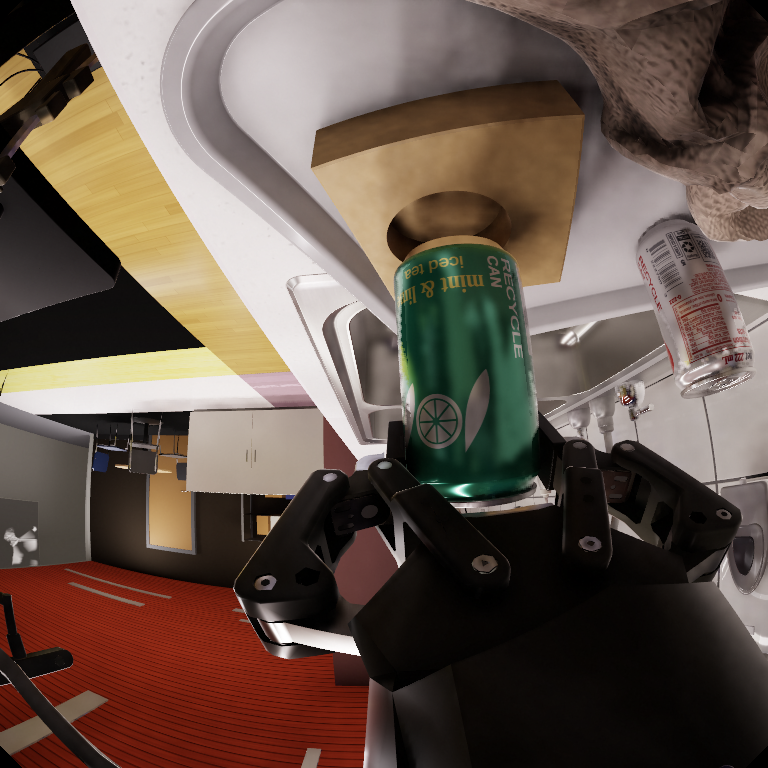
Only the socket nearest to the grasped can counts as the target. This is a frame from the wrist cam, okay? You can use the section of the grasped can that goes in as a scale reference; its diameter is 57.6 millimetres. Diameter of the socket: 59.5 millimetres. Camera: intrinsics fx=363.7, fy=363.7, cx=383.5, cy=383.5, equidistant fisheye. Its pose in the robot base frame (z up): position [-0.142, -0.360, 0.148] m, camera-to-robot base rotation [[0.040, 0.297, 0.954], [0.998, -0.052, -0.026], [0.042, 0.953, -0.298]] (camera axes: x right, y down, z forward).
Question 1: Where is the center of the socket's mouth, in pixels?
(449, 236)
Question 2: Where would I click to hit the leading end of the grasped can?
(454, 258)
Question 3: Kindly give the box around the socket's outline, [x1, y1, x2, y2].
[386, 190, 511, 271]
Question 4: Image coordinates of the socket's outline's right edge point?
(511, 228)
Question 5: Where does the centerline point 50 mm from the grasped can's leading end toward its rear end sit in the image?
(466, 365)
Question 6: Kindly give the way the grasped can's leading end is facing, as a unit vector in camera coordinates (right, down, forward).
[-0.06, -0.99, 0.11]
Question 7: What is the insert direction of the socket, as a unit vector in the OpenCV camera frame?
[-0.04, -0.95, 0.30]
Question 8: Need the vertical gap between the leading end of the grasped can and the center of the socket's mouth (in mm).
11.5 mm
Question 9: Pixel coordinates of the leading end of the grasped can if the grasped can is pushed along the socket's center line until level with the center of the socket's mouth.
(450, 239)
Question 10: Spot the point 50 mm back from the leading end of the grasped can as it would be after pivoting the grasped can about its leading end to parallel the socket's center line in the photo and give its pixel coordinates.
(469, 359)
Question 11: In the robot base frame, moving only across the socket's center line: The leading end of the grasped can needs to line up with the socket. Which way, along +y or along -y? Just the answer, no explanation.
-y
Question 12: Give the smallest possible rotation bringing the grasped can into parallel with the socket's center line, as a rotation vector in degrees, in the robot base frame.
[1, -11, 0]
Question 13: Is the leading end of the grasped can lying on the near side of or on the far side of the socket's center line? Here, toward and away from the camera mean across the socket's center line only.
Far side
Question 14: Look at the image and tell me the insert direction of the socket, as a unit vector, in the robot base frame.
[0.00, 0.00, -1.00]
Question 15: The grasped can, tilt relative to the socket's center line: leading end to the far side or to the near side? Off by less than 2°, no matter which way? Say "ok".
Near side
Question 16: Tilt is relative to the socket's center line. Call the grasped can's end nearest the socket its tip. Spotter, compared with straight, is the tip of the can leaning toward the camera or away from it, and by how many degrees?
Toward the camera, 11°
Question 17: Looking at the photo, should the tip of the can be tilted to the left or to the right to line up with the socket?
To the left.
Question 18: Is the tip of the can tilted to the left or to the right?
The tip is tilted to the right.
